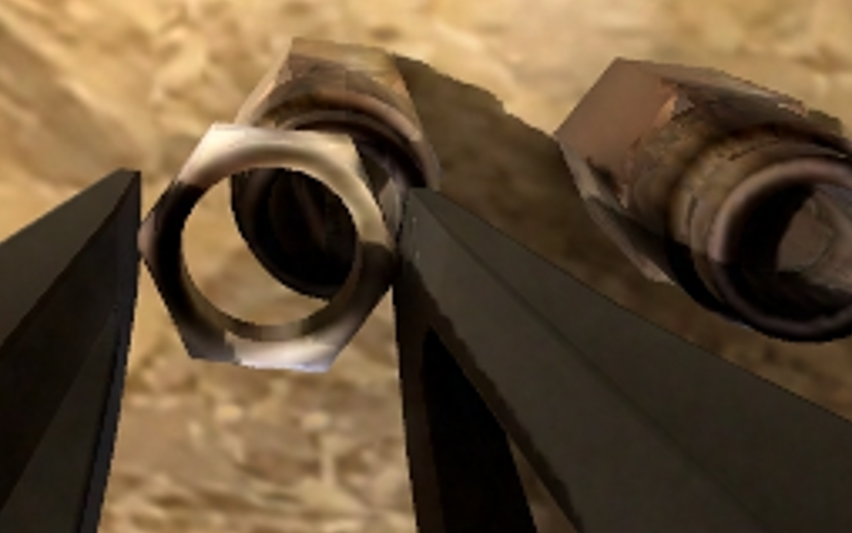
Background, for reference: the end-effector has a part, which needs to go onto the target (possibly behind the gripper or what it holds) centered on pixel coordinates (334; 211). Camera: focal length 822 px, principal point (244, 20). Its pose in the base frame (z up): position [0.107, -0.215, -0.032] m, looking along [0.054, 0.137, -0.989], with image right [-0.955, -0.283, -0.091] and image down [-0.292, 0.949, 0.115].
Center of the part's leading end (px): (269, 241)
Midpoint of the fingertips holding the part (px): (271, 229)
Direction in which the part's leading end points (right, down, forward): [0.00, -0.10, 0.99]
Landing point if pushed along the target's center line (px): (271, 231)
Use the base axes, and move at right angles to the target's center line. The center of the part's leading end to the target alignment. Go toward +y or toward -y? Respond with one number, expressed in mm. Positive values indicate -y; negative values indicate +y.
4.5
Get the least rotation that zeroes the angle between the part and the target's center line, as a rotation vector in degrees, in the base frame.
[-2, 5, 0]
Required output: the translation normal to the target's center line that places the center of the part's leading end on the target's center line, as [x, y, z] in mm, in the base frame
[-6.0, -4.5, 0.0]
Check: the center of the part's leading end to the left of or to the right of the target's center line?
Left
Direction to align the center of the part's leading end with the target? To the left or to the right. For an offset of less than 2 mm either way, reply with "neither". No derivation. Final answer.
Right
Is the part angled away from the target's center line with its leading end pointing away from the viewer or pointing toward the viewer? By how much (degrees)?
1° away
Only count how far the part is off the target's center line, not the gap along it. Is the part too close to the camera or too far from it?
Too far
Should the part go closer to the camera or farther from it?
Closer
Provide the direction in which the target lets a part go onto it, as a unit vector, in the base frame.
[0.00, 0.00, -1.00]
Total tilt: 5°
